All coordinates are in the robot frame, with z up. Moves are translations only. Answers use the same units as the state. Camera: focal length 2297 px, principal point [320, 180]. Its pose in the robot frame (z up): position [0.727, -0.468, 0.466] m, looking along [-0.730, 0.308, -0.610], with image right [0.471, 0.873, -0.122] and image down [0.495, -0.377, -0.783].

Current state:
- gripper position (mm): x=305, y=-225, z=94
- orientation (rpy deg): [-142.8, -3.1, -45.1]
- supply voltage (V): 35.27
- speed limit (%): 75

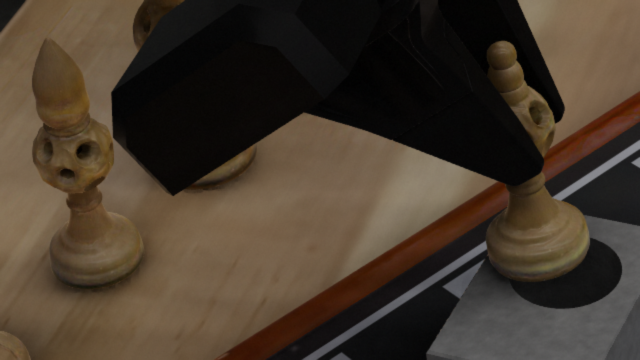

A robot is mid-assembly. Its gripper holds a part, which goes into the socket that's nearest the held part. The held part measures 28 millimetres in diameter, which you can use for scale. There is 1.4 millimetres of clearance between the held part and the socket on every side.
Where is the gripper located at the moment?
x=305, y=-225, z=94
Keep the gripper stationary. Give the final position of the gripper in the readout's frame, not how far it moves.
x=305, y=-225, z=94
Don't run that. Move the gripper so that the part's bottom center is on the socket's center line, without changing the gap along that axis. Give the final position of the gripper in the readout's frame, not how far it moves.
x=312, y=-222, z=94
